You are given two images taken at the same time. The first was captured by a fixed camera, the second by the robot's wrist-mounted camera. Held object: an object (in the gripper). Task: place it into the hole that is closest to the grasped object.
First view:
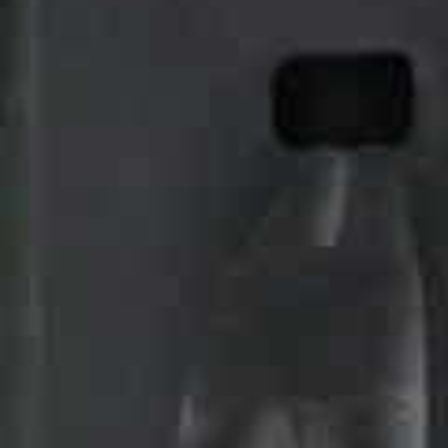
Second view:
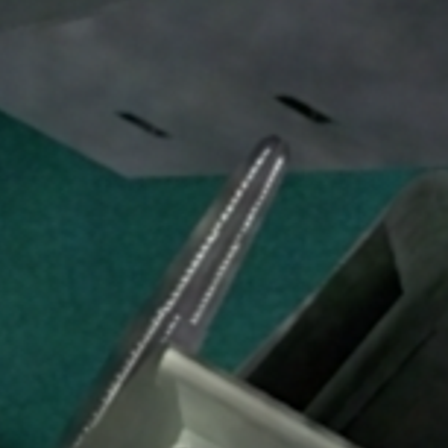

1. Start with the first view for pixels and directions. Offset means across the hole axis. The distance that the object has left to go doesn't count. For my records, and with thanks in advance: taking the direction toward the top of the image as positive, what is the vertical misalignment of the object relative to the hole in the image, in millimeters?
-2.1 mm

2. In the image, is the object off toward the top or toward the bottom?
Bottom

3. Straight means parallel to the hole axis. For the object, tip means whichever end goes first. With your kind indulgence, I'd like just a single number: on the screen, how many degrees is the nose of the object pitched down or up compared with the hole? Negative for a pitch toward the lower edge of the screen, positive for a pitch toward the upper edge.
+10.1°

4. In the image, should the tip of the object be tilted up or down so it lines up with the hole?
down

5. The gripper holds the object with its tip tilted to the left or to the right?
The tip is tilted to the right.
